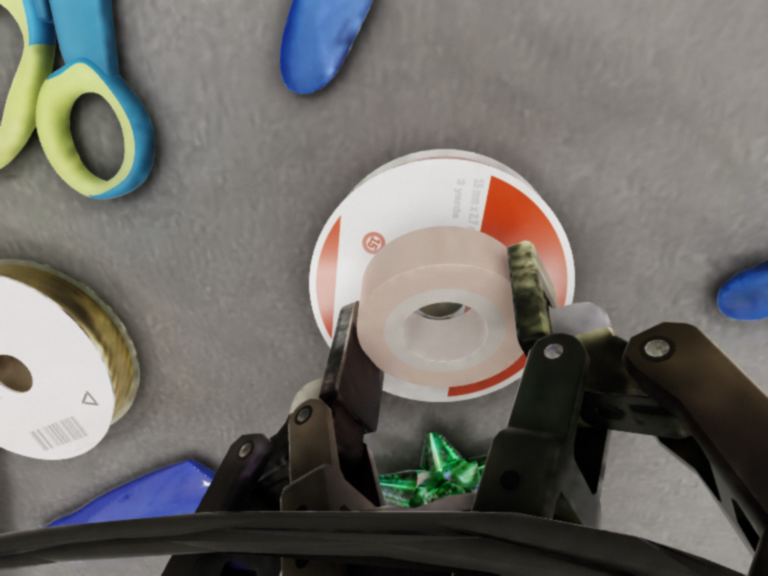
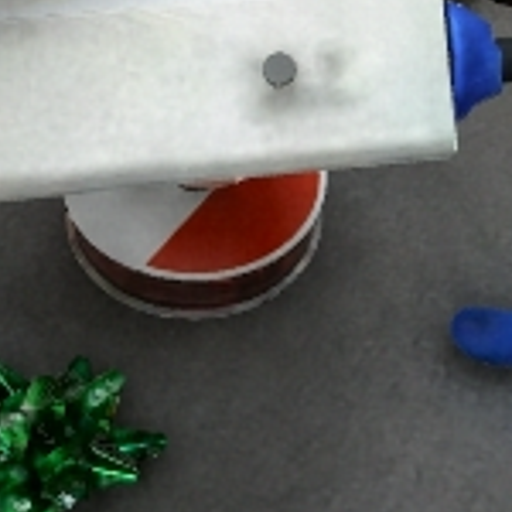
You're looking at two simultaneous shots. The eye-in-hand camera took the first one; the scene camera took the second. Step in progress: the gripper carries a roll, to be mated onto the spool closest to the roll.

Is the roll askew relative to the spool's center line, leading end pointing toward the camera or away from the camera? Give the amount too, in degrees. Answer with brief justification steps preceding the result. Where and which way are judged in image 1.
If it were straight, the roll would be seen about 24° from end-on
It's seen about 42° from end-on
Its back end leans 42 - 24 = 18° away from the camera, so its leading end points toward the camera
Answer: Toward, 18 degrees
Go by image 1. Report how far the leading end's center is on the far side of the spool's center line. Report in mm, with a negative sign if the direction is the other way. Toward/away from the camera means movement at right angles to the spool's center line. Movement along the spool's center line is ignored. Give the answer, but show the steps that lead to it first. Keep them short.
Image 1: leading end at (440, 291), spool at (438, 293)
Image 2: leading end at (209, 122), spool at (196, 169)
Let g be the gap along the axis, d the offset away from image 1's camera, and s the offset to the right in image 1
s ≈ 0.9 mm
In image 1 it looks -0.7 mm out along the axis: 0.4 g + 0.91 d - 0.01 s = -0.7
In image 2 it looks 17.7 mm out along the axis: 0.63 g - 0.72 d - 0.28 s = 17.7
Solving: g = 18.4 mm, d = -8.8 mm
Answer: -8.8
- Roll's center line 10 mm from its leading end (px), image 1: (442, 312)
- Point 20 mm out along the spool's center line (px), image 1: (440, 317)
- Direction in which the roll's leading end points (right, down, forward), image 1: [0.04, -0.66, 0.75]
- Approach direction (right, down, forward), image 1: [0.08, -0.39, 0.92]
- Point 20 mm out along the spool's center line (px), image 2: (198, 135)
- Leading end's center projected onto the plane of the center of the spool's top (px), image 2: (207, 154)
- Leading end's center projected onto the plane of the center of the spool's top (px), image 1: (439, 271)
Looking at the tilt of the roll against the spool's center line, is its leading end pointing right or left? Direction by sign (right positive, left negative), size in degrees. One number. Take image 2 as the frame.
+6
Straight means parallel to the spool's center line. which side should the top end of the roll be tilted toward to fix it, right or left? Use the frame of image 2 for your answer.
right
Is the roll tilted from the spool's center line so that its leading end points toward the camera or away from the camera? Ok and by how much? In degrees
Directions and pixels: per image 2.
Away, 17 degrees
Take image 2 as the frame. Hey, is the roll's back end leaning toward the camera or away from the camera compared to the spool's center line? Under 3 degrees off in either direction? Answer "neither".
Toward
